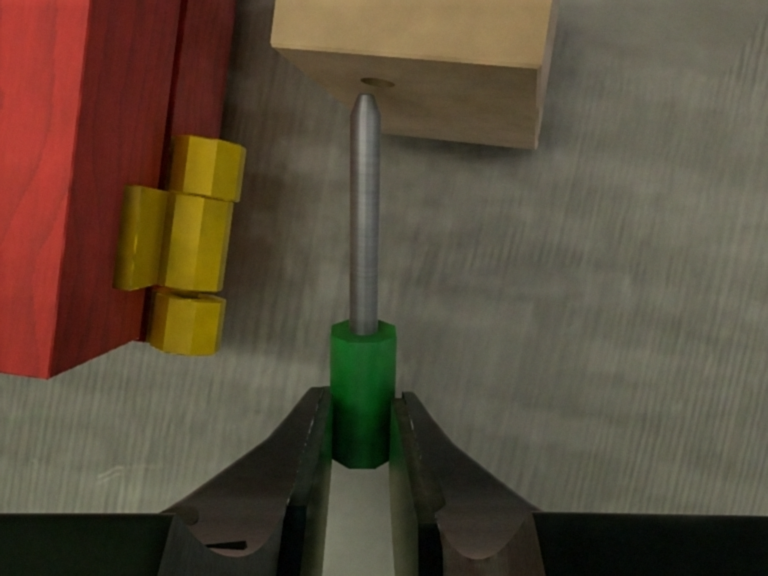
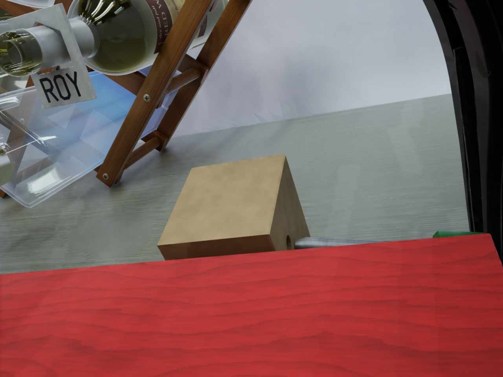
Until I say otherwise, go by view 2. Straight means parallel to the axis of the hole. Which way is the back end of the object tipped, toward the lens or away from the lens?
Away from the lens
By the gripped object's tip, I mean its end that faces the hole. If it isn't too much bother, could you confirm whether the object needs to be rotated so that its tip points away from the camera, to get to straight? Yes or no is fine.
Yes
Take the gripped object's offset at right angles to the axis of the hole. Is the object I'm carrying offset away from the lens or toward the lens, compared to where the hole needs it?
It's offset toward the lens.
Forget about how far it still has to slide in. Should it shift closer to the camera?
No
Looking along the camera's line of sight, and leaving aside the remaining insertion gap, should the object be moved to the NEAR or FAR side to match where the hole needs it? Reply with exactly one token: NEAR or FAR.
FAR
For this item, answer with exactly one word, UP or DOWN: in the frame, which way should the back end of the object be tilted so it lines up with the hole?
UP
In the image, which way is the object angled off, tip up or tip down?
Tip up
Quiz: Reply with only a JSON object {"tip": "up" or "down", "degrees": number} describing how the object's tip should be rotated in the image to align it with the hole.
{"tip": "down", "degrees": 8}
